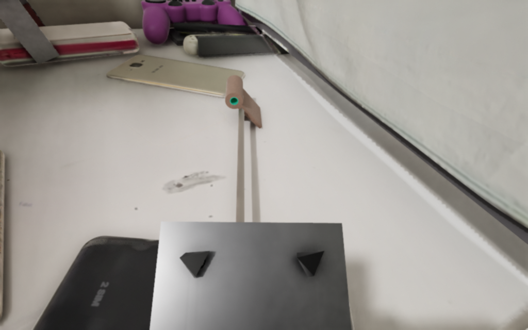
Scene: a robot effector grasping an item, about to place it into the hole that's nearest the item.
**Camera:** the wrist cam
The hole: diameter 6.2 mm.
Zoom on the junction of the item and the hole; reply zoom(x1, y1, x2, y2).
zoom(200, 60, 300, 160)
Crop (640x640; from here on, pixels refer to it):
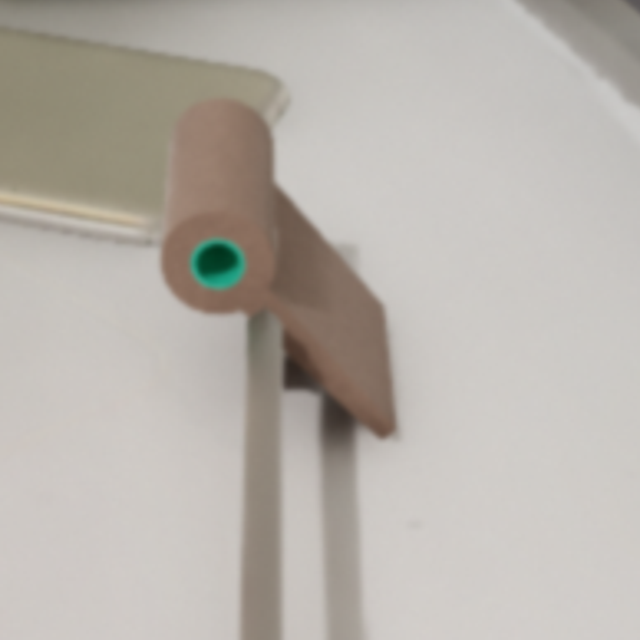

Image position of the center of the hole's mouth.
(218, 264)

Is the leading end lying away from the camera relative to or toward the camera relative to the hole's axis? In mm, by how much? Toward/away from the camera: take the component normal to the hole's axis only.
6 mm away

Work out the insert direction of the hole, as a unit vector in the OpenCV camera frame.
[-0.06, -0.63, 0.77]

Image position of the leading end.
(264, 308)

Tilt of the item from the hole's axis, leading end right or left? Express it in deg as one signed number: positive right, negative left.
0

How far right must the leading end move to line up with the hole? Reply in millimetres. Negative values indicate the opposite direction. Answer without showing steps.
-7

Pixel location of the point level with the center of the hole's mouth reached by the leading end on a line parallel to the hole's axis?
(264, 303)

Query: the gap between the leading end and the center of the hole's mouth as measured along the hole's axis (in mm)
1

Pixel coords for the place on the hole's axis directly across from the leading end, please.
(217, 269)
